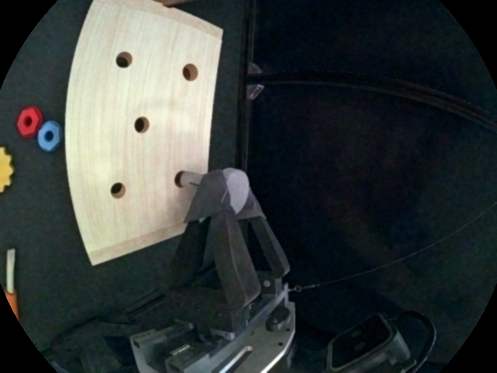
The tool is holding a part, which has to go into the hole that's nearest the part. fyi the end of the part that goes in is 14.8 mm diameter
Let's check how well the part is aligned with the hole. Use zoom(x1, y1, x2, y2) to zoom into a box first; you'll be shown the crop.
zoom(130, 120, 230, 220)
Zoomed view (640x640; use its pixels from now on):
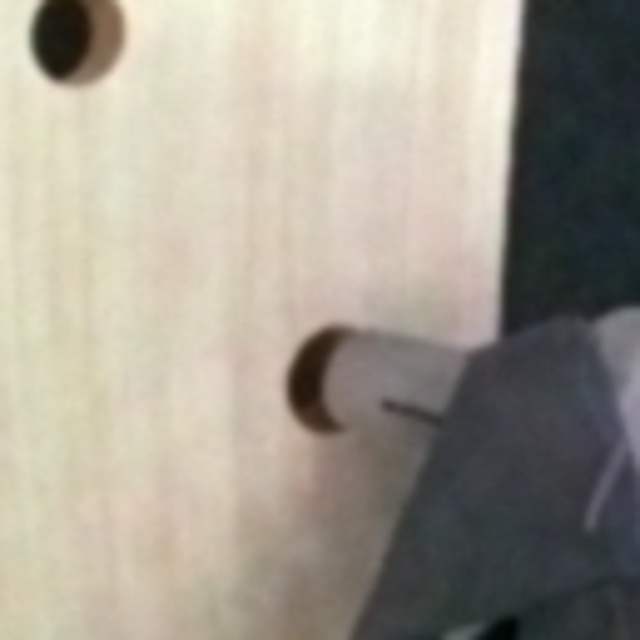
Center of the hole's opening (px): (334, 380)
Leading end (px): (362, 379)
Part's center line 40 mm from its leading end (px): (583, 443)
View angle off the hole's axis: 36°
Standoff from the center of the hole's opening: 4 mm
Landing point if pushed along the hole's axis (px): (347, 373)
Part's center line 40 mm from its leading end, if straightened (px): (555, 461)

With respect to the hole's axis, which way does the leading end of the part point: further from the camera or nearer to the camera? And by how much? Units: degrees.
Nearer, 5°
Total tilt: 7°
